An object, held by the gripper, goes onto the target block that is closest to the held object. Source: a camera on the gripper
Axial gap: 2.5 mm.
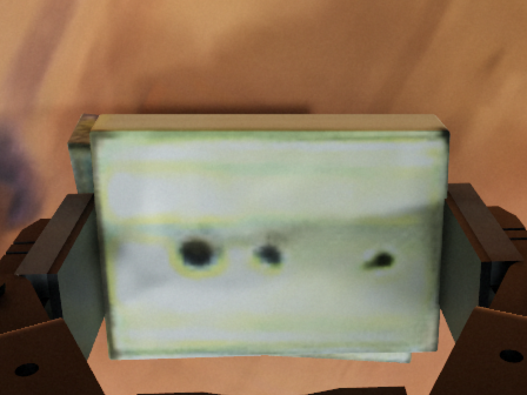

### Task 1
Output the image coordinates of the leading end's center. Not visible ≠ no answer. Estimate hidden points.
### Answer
(268, 225)
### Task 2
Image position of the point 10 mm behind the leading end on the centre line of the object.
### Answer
(269, 247)
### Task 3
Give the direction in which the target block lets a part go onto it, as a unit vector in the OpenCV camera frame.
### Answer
[-0.03, -0.41, 0.91]
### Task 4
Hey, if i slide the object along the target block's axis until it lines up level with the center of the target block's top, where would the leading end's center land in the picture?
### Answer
(268, 219)
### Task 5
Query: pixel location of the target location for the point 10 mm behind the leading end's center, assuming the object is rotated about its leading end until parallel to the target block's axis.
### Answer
(270, 250)
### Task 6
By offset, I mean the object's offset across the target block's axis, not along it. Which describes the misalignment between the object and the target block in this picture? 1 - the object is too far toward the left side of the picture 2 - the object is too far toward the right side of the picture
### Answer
2
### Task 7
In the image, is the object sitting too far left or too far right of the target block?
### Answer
Right
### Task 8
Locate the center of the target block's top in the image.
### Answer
(251, 261)
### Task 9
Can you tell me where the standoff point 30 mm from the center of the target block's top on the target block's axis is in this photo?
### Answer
(252, 353)
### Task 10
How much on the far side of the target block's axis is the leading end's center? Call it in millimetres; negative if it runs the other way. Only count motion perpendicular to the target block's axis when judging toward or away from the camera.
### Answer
-10.0
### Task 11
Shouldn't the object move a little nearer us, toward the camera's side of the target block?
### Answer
No
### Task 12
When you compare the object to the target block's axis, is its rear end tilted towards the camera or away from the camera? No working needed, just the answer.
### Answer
Towards
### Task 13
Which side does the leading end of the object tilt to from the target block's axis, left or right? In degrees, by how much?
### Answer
1° right
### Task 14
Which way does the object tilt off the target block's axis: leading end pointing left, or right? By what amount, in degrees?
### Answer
1° right
